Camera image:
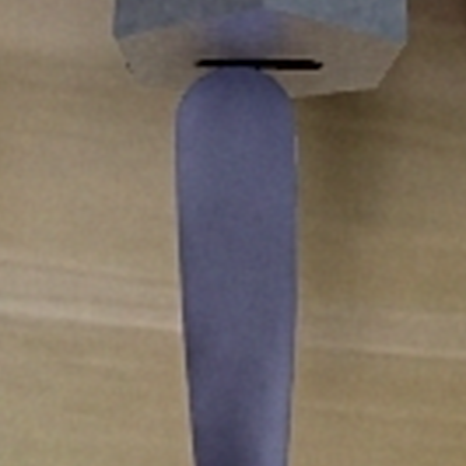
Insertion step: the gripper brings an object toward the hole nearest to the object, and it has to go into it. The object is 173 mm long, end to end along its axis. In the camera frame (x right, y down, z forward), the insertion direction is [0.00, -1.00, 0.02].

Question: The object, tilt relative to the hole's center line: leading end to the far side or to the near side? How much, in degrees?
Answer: 5° to the far side
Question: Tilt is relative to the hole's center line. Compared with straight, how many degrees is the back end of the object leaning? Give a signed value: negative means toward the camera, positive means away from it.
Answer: -5°
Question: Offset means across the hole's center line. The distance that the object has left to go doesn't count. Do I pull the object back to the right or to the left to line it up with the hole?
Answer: right
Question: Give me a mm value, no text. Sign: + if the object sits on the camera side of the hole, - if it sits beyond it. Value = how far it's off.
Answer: 3
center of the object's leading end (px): (238, 67)
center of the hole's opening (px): (258, 63)
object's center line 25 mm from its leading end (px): (235, 214)
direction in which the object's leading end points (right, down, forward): [0.00, -0.99, 0.10]
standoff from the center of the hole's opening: 2 mm
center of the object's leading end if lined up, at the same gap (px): (258, 73)
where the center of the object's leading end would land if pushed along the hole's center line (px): (238, 57)
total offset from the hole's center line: 5 mm
